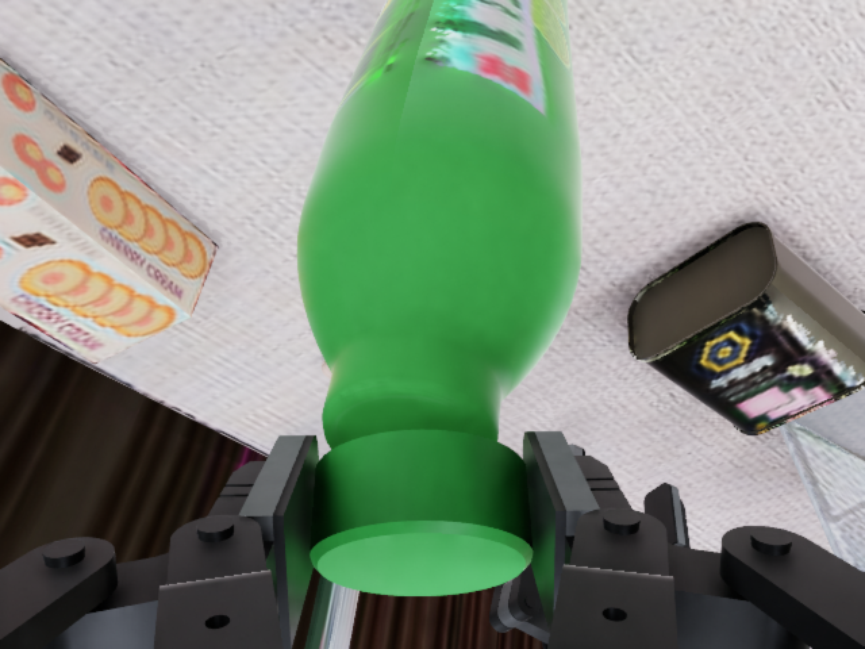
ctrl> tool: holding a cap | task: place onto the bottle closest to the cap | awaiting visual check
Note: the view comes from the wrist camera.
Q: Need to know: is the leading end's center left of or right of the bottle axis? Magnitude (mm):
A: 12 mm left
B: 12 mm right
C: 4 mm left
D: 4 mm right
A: D
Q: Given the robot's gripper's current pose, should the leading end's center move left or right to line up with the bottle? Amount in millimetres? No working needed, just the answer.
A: left, 4 mm
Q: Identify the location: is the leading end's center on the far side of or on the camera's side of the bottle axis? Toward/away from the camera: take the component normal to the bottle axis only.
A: far side
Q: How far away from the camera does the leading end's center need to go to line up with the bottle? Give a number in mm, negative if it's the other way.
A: -4
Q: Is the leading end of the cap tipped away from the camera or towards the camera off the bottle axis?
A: towards
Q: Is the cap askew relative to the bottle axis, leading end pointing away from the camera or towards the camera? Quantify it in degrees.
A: towards, 8°
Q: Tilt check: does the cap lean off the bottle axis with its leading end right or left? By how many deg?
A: left, 8°
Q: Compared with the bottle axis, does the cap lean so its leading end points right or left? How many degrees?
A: left, 8°
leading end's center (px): (421, 475)
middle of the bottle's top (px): (407, 441)
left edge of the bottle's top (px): (320, 427)
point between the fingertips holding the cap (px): (421, 493)
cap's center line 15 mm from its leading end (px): (421, 554)
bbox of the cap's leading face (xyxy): [315, 429, 526, 513]
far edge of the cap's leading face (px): (412, 513)
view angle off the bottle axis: 57°
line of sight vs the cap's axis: 67°
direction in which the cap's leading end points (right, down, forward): [-0.01, -0.84, 0.55]
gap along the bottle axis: 4 mm
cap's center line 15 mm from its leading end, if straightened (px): (410, 548)
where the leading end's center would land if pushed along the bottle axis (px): (423, 456)
